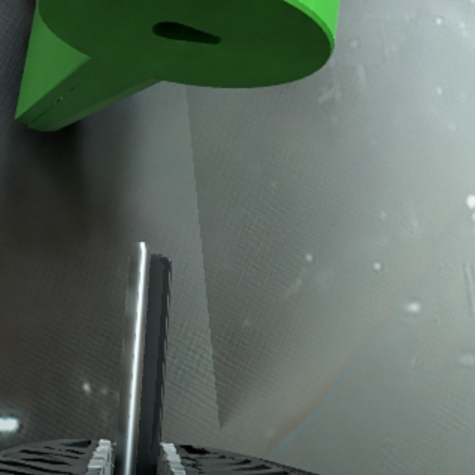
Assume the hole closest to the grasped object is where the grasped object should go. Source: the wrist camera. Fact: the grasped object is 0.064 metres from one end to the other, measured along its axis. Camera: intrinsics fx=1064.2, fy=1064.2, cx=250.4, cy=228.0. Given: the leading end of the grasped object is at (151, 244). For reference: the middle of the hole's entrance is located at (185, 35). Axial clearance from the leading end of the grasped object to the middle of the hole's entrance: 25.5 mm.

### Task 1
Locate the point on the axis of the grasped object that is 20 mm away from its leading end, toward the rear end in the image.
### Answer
(139, 420)
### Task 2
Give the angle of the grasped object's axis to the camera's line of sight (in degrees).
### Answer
79 degrees
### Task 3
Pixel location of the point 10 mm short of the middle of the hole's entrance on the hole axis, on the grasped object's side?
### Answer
(173, 114)
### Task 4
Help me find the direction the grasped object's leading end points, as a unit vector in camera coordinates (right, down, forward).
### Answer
[0.05, -0.98, 0.21]
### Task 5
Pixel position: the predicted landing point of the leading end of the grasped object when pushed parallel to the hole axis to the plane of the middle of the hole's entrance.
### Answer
(183, 39)
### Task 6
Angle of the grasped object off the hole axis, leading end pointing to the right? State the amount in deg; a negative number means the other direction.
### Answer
-5
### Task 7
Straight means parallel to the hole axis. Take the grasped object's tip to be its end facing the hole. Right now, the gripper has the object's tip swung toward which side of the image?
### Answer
Left
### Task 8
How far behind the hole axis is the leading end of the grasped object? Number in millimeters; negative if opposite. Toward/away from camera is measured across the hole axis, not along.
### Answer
1.6
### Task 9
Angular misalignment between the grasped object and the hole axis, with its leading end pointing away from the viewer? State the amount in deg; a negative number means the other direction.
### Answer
1
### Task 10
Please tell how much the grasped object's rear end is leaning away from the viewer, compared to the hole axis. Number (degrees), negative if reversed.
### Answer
-1
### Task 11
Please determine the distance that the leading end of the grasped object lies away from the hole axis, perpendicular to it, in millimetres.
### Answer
1.6 mm
